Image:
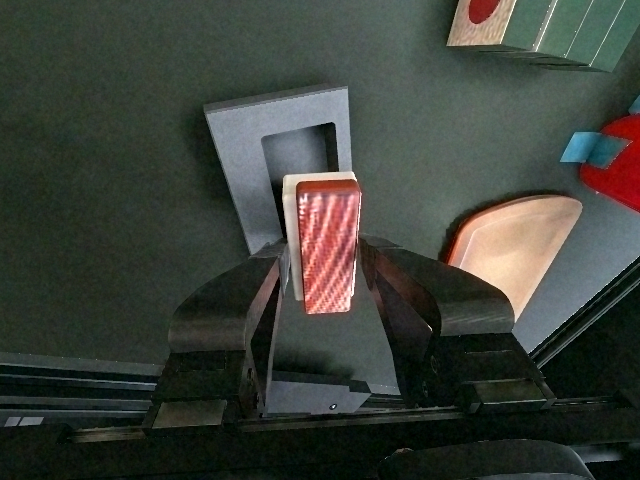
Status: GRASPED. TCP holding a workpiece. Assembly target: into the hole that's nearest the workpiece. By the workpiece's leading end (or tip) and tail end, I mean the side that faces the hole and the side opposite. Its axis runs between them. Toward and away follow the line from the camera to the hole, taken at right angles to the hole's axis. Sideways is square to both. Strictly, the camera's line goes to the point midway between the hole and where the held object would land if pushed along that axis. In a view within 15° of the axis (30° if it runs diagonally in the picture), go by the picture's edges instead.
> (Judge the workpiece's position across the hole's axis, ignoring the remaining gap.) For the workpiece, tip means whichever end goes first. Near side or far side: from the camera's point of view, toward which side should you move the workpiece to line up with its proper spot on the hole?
Near side

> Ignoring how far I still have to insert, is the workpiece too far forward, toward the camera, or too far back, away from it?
It's too far back.

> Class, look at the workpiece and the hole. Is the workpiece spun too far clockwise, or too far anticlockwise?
clockwise

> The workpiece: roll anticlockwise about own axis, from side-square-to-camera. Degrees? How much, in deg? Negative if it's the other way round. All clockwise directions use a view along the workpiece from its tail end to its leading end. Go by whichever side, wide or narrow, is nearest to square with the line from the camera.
-4.3

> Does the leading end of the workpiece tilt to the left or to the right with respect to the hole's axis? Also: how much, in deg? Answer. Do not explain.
16.1 deg right

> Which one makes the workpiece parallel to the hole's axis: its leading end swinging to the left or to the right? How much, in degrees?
16.1 deg left

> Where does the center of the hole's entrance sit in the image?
[309, 198]

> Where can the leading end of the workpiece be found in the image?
[320, 229]

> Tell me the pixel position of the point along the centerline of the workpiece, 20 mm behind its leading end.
[323, 253]

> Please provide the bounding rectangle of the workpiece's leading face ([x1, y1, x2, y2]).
[283, 169, 354, 275]

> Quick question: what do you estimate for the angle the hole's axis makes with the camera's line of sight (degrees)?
29.7

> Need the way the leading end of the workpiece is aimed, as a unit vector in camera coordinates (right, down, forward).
[-0.07, -0.63, 0.77]

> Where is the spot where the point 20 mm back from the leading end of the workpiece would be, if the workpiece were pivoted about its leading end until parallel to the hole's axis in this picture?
[333, 249]

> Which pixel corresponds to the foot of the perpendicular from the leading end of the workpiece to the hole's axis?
[313, 204]

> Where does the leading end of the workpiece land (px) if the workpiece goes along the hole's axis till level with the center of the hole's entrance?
[315, 222]
